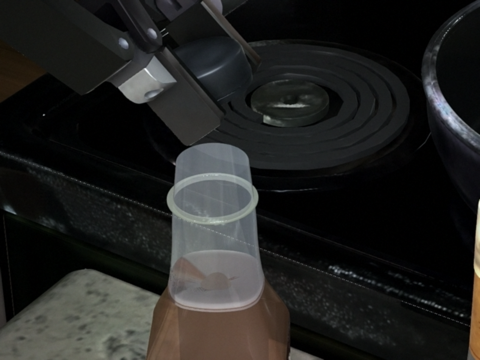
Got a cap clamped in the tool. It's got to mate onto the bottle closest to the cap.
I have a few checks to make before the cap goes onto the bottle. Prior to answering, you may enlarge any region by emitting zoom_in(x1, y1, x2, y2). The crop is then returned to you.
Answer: zoom_in(100, 20, 320, 240)
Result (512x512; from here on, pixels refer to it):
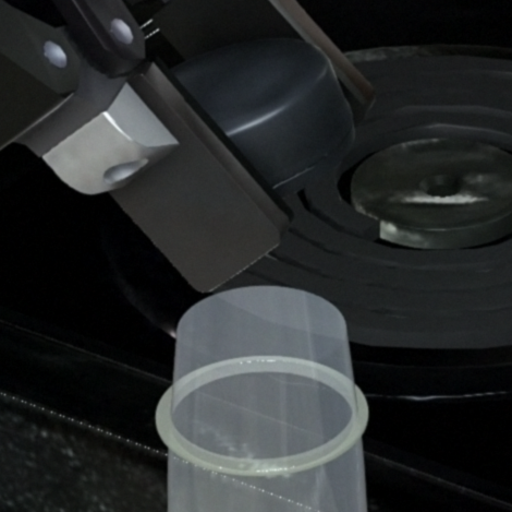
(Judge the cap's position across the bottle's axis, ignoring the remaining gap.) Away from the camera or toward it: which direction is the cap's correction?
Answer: Away from the camera.
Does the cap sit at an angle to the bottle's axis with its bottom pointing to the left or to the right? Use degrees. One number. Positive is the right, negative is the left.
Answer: +16
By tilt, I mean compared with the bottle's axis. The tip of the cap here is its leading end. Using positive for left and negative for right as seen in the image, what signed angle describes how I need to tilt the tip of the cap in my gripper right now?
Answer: 16°
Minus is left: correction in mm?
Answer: 1.3 mm
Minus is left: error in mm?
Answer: -1.3 mm
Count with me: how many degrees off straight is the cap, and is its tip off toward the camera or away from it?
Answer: 7 degrees, toward the camera.
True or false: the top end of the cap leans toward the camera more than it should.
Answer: False
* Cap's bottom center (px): (248, 166)
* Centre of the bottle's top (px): (261, 327)
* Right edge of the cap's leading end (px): (357, 134)
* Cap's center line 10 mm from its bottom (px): (231, 116)
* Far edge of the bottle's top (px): (259, 282)
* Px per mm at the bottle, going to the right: 5.5
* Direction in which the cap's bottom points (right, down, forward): [0.30, 0.85, 0.43]
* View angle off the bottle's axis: 58°
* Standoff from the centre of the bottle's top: 35.0 mm
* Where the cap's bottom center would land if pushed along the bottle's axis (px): (254, 335)
